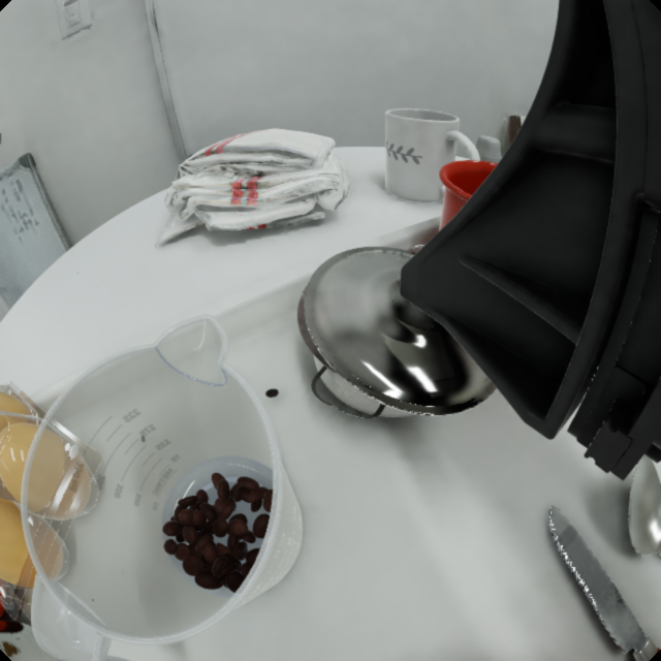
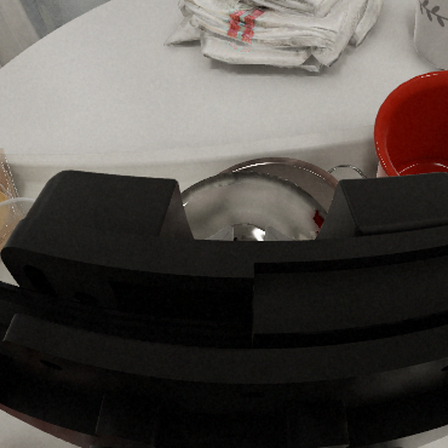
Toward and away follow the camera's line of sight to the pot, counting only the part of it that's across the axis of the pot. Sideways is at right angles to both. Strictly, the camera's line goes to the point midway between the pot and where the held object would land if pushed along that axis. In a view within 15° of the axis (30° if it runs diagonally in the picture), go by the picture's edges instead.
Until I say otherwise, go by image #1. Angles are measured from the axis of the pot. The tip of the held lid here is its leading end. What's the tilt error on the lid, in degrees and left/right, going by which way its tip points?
14° left
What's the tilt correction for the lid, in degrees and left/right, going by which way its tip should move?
14° right
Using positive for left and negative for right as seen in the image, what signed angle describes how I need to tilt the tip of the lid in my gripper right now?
-14°
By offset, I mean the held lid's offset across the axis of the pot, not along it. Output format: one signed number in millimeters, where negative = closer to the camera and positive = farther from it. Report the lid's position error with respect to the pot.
-20
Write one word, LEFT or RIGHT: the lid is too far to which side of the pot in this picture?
RIGHT
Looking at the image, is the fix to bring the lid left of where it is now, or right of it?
The fix is to bring it left.
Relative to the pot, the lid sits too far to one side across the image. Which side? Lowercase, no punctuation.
right
